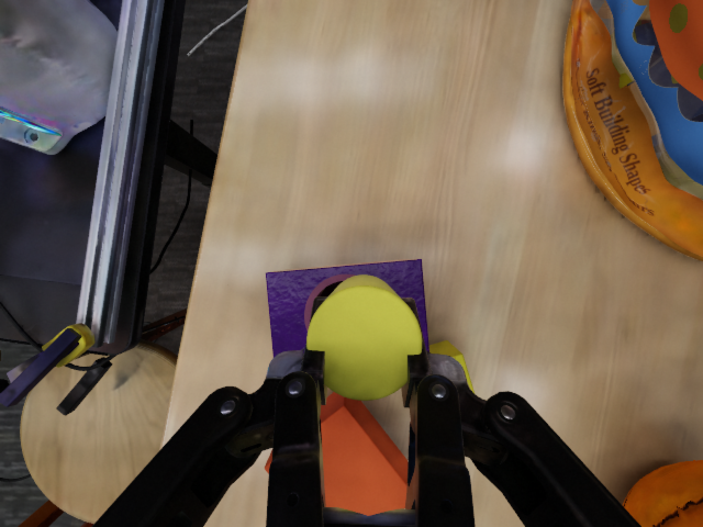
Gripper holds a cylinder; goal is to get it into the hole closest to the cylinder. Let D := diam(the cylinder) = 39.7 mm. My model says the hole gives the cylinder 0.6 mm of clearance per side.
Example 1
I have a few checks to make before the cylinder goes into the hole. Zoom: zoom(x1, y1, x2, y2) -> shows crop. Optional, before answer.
zoom(290, 230, 460, 400)
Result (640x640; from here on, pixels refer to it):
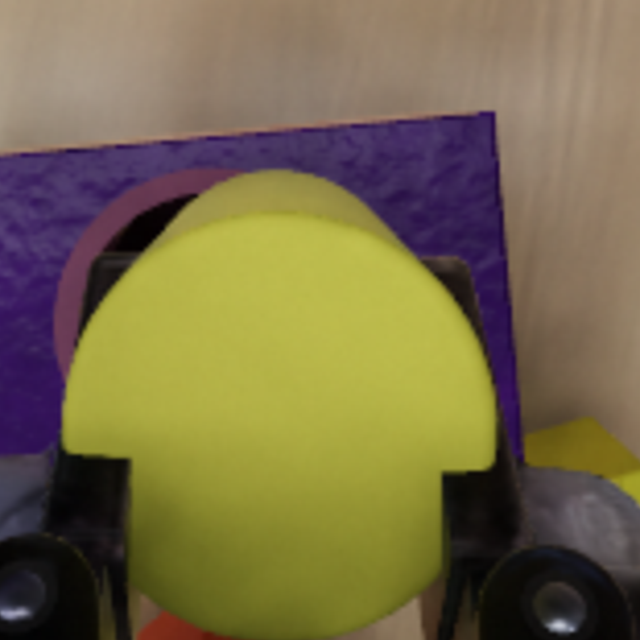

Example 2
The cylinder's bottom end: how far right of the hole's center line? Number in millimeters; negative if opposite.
10

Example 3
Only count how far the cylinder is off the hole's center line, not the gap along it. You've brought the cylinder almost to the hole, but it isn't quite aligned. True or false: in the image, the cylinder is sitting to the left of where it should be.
False

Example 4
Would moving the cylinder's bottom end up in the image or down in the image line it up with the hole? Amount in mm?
down, 4 mm

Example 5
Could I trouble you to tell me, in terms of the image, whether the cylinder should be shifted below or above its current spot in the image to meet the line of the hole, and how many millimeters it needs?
Below, 4 mm

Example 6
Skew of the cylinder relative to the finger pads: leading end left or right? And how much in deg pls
right, 1 degree

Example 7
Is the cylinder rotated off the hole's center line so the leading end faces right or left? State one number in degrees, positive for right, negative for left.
1

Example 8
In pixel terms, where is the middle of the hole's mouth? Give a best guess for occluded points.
[212, 326]

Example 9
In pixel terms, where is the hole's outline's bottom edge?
[212, 459]

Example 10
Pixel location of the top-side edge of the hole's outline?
[212, 192]

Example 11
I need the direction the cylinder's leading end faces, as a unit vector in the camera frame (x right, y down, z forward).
[0.03, -0.01, 1.00]

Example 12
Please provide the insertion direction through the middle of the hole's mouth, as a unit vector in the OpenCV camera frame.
[0.02, -0.02, 1.00]

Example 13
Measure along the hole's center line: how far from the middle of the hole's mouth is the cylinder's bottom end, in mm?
Can't tell exactly from nearly end-on: about 0 to 11 mm. A look from the side would help.

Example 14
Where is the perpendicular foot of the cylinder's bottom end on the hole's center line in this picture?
[212, 327]

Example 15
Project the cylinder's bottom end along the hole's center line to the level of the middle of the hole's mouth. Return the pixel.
[277, 299]

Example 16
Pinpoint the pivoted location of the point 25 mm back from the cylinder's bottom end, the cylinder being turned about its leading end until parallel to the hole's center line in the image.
[280, 329]
